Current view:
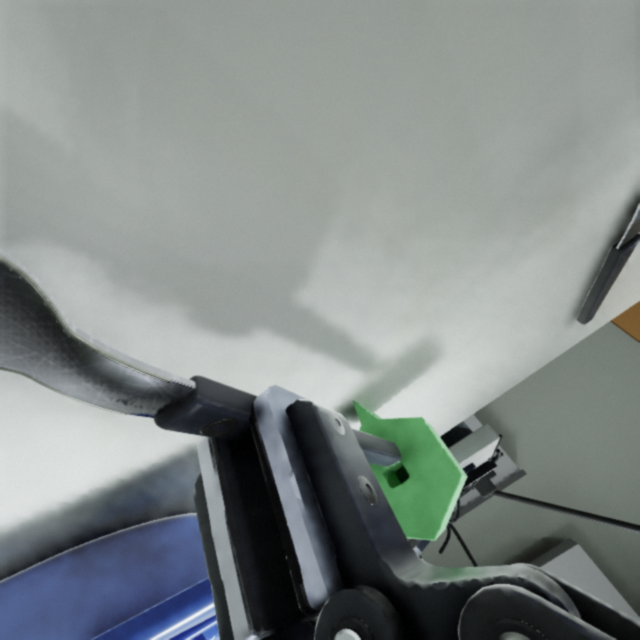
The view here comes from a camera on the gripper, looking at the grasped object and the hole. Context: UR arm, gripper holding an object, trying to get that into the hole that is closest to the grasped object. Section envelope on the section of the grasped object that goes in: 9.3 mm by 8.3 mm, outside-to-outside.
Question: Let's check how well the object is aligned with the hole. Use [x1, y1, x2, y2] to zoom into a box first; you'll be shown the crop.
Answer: [340, 420, 440, 520]
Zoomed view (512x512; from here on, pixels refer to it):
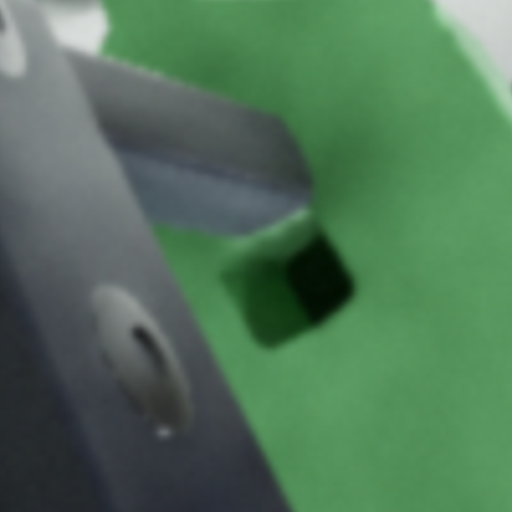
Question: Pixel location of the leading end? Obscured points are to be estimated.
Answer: (264,178)
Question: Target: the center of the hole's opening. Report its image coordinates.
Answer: (284,276)
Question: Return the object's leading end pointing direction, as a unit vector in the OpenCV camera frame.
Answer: [0.52, 0.40, 0.75]
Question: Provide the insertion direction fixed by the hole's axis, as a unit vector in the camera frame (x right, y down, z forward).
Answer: [0.41, 0.39, 0.82]
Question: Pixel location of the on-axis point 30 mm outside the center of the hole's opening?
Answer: (189,269)
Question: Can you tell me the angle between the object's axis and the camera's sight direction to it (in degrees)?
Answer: 21
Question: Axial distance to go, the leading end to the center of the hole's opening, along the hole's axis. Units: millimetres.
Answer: Unclear from nearly end-on: about 0 to 13 mm. A side view would help.
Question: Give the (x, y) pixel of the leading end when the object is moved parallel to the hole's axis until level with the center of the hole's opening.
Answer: (284,184)
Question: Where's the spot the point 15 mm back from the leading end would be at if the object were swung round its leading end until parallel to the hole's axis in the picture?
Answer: (219,166)
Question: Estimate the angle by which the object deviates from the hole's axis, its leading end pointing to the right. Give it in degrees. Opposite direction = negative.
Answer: +7
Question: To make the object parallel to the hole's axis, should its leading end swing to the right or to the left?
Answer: left
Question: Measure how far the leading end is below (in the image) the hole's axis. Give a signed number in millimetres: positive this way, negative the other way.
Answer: -7.5
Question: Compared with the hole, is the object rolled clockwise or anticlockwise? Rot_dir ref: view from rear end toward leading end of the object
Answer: clockwise
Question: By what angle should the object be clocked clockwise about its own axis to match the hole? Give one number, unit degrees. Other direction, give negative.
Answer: -6
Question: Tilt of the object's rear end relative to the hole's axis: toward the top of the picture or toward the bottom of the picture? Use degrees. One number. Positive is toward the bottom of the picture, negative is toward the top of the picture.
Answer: -2
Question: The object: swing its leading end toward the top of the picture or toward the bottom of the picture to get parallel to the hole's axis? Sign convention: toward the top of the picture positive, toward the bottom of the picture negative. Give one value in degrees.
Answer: +2
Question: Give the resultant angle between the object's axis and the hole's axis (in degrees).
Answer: 7
